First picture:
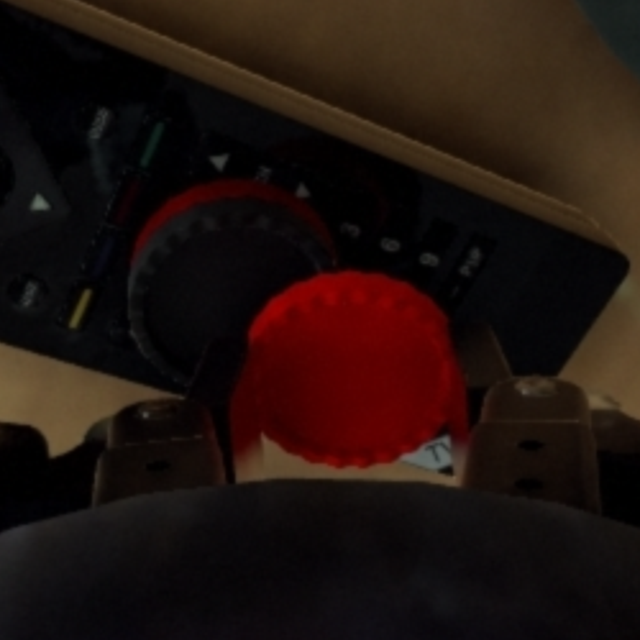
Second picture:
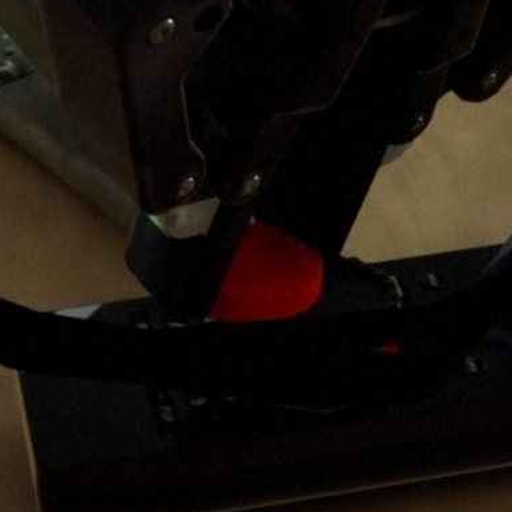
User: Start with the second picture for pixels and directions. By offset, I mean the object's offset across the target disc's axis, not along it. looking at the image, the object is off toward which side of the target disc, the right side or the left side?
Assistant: the left side
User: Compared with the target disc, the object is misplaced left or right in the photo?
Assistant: Left
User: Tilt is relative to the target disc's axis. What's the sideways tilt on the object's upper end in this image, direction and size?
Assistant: Right, 6°
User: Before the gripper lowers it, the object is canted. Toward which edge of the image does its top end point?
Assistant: Right
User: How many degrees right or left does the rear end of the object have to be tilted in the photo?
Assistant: 6° left.
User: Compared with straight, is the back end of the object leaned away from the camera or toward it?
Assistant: Away from the camera
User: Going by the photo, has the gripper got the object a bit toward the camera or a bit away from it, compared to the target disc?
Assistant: A bit toward the camera, 5.2 mm.
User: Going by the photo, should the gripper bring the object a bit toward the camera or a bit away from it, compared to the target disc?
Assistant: A bit away from the camera, 5.2 mm.
